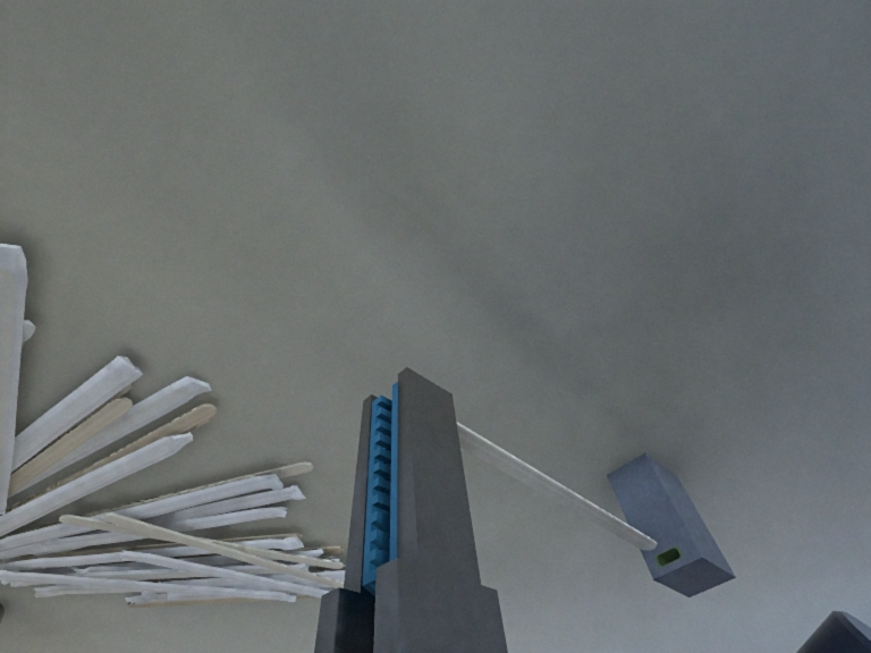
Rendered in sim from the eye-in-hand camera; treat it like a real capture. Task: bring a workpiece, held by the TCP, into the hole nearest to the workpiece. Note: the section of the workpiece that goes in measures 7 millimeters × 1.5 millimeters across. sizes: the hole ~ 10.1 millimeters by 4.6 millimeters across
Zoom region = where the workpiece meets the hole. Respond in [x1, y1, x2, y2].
[580, 480, 700, 600]
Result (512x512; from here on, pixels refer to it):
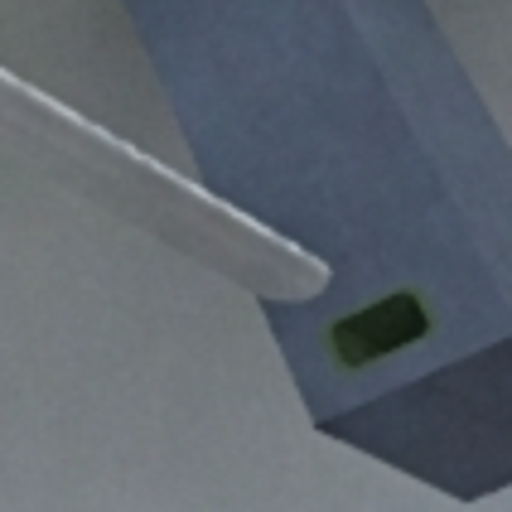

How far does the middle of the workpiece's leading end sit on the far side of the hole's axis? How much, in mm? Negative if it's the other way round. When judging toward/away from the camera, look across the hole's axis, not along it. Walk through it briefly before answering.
Leading end at (308, 289), hole at (378, 329)
Gap along the axis ≈ 24.5 mm
Pushed straight in, it lands at (424, 354)
Its miss has a component of 51.8 px nearer to the camera
Scale that way ≈ 10.44 px/mm
Offset = 51.8 / 10.44 = 5.0 mm
So: -5.0

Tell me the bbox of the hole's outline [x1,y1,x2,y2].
[332, 292, 426, 366]

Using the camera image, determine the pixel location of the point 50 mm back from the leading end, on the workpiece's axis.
(19, 120)

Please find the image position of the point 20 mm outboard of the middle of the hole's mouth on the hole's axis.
(285, 276)

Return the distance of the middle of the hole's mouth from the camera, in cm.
25.6 cm

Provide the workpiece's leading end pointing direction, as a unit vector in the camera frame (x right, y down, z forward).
[0.71, 0.51, 0.48]
